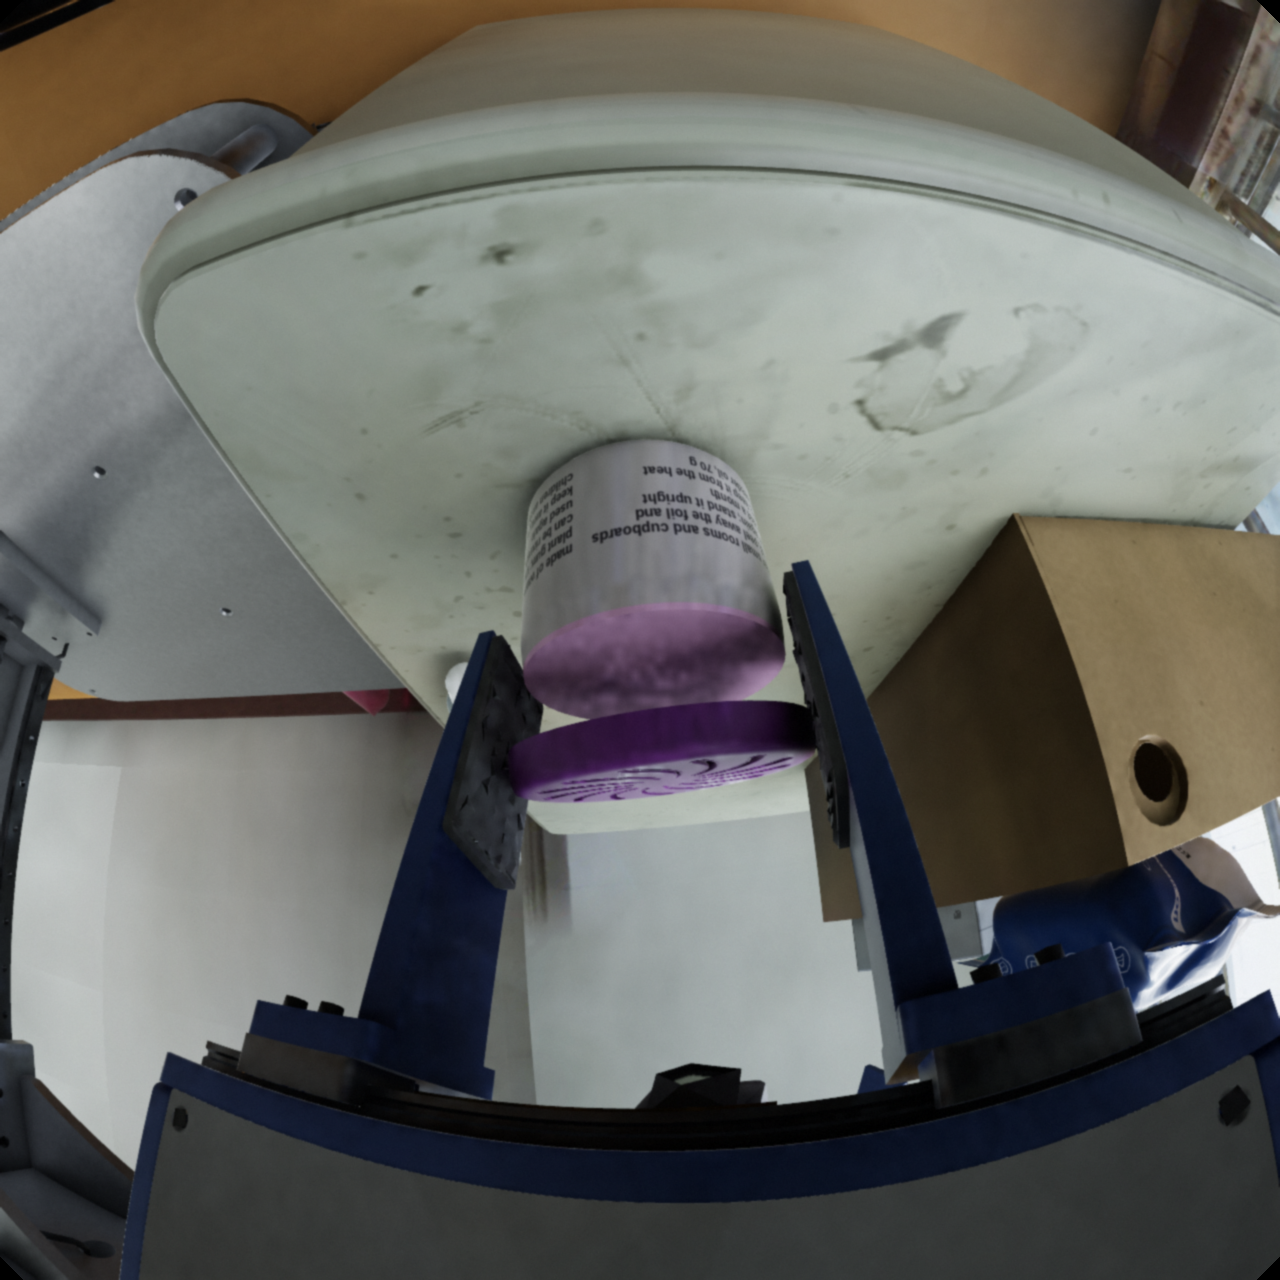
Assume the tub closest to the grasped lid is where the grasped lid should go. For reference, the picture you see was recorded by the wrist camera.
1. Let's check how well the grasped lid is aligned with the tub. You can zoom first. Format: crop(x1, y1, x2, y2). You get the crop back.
crop(490, 500, 970, 980)
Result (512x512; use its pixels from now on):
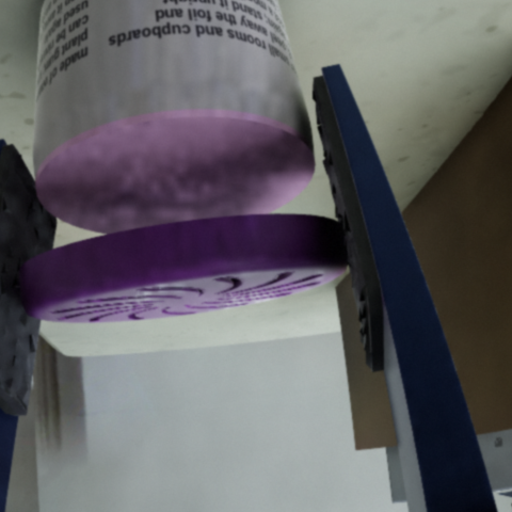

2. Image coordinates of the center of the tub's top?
[176, 188]

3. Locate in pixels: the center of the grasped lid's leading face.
[182, 258]

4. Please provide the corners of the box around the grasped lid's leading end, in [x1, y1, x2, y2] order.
[18, 213, 342, 288]

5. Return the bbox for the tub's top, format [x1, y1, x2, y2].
[38, 118, 315, 236]

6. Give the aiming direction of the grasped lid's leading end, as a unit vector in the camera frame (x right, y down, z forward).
[-0.13, -0.93, 0.34]

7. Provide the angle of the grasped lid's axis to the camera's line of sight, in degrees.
80

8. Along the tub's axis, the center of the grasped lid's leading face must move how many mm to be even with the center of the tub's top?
15.1 mm

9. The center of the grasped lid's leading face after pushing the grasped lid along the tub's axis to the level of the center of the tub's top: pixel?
[175, 187]

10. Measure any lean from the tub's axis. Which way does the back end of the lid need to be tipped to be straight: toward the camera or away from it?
The back end needs to be tipped toward the camera.

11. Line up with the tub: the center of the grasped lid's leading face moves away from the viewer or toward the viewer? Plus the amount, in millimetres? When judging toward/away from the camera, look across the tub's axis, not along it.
0.5 mm away

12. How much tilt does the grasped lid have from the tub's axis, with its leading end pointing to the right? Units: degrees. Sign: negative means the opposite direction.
-2

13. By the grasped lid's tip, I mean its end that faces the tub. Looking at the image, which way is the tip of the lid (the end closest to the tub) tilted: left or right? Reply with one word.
left
